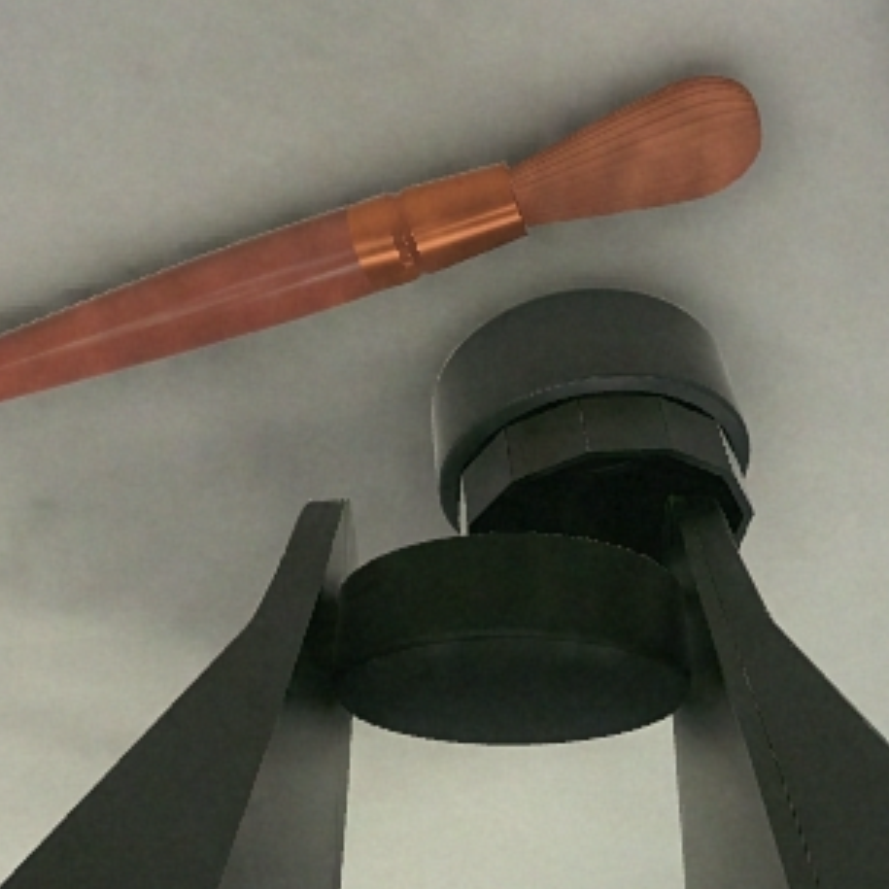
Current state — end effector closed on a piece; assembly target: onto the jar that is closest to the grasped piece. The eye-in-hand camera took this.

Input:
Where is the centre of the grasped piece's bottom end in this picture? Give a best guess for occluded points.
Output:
x=510, y=605
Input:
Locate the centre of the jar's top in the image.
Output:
x=607, y=541
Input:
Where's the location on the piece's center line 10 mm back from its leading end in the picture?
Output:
x=511, y=676
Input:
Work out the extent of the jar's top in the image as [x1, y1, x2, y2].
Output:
[464, 448, 751, 616]
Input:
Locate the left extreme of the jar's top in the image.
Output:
x=463, y=564
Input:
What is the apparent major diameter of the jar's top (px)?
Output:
289
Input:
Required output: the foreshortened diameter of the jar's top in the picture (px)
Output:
162
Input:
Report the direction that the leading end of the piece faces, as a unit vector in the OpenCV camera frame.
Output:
[0.00, -0.85, 0.53]
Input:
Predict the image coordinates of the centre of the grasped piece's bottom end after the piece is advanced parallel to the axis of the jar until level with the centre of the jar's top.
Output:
x=505, y=559
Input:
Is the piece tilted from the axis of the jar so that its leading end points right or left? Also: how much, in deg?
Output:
7° right
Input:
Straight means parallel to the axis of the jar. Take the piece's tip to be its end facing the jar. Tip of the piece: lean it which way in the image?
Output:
Left
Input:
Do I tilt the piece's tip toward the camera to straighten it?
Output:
No.
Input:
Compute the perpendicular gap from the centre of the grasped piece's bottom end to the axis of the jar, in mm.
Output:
15
